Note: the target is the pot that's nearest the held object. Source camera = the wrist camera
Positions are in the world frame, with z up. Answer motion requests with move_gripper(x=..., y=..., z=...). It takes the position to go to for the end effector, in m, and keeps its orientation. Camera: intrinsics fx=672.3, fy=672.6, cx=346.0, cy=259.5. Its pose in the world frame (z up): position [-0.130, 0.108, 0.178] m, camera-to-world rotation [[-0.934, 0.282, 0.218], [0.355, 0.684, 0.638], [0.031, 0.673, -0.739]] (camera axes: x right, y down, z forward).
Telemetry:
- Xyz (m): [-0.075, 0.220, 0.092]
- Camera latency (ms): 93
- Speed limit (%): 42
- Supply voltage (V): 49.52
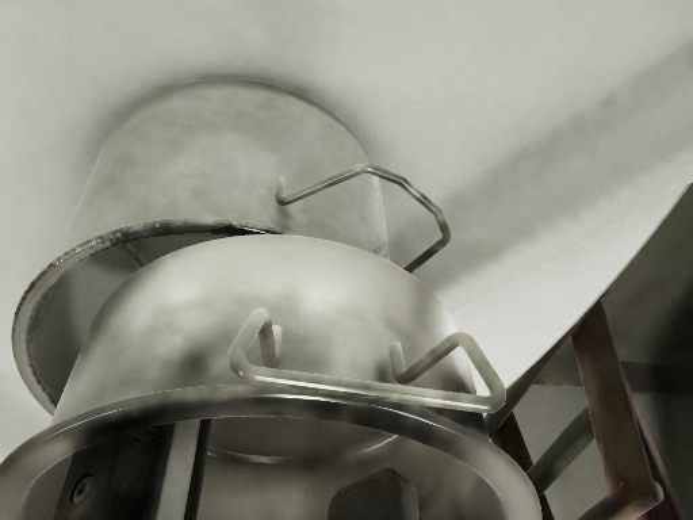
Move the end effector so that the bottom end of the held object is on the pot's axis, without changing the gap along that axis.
move_gripper(x=-0.058, y=0.222, z=0.092)

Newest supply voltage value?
49.52 V
